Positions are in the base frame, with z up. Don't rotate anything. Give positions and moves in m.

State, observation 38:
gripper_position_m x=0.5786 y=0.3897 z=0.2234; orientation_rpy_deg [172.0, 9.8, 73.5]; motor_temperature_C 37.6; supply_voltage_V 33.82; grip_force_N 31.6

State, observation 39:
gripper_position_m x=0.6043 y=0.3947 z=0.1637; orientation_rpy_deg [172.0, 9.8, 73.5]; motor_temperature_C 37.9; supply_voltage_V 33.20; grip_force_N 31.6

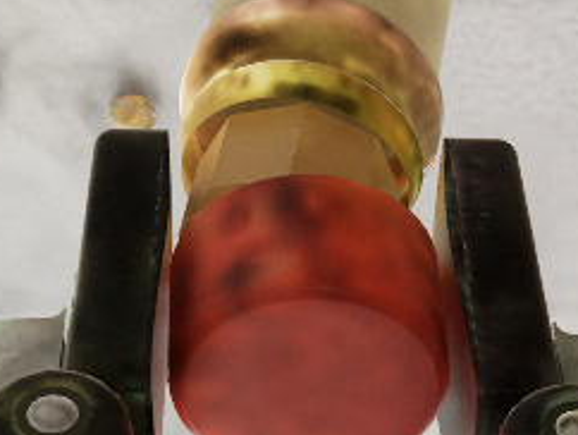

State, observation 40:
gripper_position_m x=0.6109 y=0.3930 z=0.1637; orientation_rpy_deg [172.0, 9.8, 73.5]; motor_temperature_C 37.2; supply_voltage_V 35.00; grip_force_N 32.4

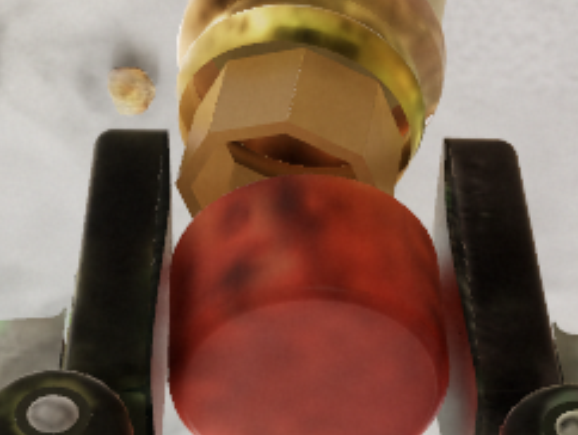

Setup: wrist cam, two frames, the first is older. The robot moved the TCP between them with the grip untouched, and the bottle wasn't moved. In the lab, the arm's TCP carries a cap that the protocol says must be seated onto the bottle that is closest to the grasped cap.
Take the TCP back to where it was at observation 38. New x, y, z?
x=0.5786 y=0.3897 z=0.2234
